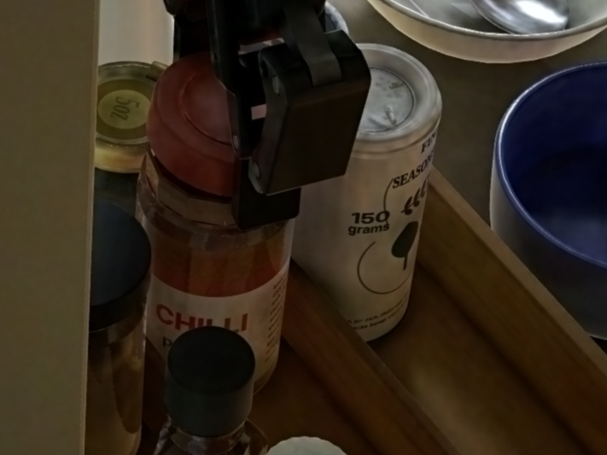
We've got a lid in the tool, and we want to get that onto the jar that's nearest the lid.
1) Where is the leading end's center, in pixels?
(228, 137)

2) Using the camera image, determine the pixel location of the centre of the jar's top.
(220, 147)

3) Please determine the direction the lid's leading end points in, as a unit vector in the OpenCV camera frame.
[-0.18, 0.69, 0.70]

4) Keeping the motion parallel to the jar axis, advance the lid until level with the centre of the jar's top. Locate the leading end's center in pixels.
(227, 147)

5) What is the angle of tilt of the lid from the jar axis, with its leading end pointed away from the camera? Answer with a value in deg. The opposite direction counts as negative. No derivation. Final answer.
-3.2

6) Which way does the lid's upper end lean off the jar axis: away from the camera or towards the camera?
Away

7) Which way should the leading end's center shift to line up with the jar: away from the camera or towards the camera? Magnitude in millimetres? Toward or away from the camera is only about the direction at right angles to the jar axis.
Towards, 0.4 mm

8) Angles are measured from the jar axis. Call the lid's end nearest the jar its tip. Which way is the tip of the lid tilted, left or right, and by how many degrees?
Left, 7.5 degrees

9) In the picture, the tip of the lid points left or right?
left

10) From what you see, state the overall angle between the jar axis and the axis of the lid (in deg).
8.2 deg
